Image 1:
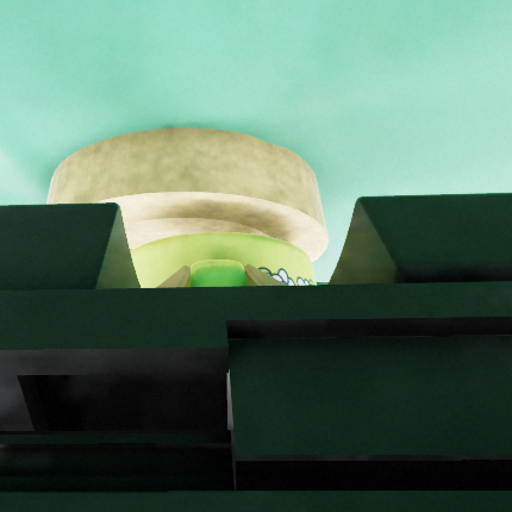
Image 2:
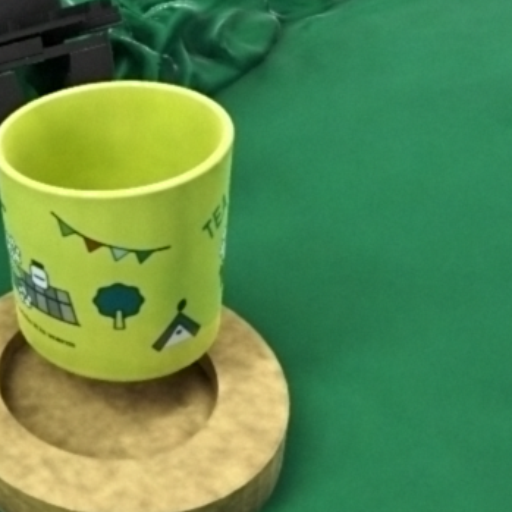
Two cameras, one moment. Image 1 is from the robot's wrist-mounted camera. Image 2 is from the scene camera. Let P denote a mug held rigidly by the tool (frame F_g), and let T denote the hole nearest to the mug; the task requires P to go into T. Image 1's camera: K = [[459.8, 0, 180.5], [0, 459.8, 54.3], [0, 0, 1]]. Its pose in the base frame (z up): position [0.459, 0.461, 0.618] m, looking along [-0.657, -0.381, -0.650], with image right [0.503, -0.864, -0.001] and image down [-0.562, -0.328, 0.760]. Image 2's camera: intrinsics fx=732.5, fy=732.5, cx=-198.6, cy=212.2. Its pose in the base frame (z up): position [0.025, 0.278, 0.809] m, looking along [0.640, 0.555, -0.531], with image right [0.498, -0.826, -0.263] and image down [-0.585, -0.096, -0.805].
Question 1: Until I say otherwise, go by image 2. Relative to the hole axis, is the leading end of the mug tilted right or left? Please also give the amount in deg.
0 degrees
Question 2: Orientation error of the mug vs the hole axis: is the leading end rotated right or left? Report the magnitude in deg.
0 degrees
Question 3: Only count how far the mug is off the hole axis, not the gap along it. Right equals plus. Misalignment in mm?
6.5 mm
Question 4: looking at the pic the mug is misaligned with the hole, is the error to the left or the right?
to the right
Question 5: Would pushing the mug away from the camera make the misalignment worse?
Yes
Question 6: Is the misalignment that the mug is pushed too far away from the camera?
Yes
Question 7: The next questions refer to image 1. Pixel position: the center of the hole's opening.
[183, 252]
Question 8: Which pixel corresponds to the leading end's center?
[213, 264]
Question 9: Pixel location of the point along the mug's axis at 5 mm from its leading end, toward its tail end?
[214, 277]
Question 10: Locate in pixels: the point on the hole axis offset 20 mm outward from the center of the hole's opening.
[184, 297]
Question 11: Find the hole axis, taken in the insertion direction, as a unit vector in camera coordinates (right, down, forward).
[0.00, -0.76, 0.65]
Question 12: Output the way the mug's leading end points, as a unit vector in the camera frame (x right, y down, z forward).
[0.00, -0.75, 0.66]
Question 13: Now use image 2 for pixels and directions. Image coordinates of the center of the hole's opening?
[101, 373]
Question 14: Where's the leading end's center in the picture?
[113, 314]
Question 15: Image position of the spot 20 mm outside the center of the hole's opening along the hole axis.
[99, 341]
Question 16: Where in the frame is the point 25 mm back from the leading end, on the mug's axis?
[111, 272]
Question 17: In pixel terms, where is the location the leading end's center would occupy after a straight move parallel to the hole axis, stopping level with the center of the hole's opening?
[114, 333]
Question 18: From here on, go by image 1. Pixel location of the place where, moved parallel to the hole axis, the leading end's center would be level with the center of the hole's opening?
[212, 236]
